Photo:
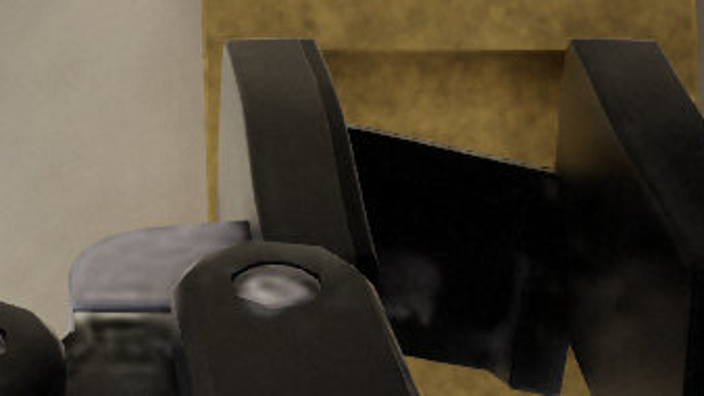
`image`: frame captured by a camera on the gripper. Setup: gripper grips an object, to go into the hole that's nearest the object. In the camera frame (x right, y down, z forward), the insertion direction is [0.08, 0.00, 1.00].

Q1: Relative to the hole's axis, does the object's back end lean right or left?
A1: right
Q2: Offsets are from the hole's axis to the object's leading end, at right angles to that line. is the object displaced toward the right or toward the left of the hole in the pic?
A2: toward the left
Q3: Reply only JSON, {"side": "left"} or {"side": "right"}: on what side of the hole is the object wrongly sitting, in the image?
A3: {"side": "left"}
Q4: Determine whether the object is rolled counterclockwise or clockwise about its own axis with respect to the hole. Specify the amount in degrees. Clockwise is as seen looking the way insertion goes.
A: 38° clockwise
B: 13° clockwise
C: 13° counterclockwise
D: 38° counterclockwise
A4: B
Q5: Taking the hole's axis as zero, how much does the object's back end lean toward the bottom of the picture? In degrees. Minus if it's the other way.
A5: -1
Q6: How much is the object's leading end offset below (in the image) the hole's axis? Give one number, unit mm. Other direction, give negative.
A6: 3
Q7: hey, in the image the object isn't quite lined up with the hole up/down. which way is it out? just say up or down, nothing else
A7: down
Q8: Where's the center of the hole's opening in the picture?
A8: (431, 164)
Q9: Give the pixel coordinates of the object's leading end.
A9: (409, 244)
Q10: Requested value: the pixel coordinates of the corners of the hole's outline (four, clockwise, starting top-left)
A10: (278, 51), (578, 45), (585, 278), (285, 282)
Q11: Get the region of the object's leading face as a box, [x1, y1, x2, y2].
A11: [246, 110, 569, 377]
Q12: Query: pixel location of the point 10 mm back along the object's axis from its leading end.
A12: (432, 268)
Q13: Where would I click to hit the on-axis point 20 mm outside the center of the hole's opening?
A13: (445, 206)
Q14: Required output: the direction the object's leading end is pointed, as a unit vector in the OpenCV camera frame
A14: [-0.04, 0.02, 1.00]
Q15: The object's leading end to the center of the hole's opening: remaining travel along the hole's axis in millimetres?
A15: Can't tell exactly from nearly end-on: roughly 5 to 26 mm. A look from the side would settle it.
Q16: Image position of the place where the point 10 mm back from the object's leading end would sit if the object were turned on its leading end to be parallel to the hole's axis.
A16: (415, 271)
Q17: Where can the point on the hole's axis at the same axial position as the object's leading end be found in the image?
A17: (446, 208)
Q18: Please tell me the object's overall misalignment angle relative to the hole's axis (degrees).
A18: 7
